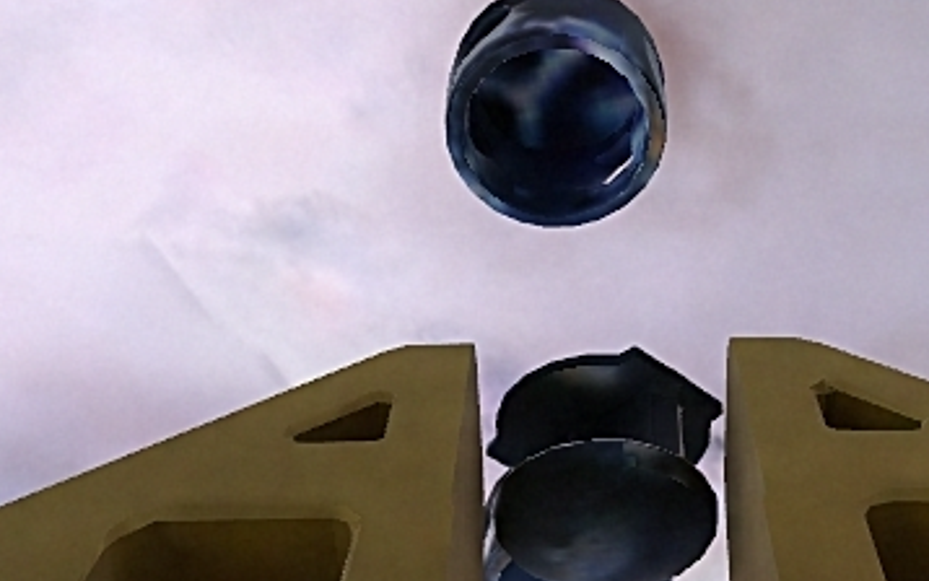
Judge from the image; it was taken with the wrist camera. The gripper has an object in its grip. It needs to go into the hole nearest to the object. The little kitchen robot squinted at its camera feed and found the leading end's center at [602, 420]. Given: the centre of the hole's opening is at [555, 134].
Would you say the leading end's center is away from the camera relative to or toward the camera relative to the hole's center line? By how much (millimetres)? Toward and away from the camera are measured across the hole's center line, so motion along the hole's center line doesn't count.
Away, 8.2 mm
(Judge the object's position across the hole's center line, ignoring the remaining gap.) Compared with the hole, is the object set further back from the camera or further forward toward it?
Further back
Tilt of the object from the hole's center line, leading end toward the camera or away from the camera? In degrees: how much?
Toward, 15°
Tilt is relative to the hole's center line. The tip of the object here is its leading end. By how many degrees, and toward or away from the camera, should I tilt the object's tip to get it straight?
15 degrees, away from the camera.
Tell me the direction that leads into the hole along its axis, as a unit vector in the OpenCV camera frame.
[0.03, -0.35, 0.94]
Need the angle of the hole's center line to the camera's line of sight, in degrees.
28°
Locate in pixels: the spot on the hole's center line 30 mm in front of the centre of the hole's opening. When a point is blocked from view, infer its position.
[544, 388]
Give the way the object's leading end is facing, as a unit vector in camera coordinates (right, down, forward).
[0.01, -0.59, 0.81]
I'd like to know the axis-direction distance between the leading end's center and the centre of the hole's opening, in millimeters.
21.9 mm
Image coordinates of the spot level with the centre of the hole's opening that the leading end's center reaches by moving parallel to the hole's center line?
[600, 234]
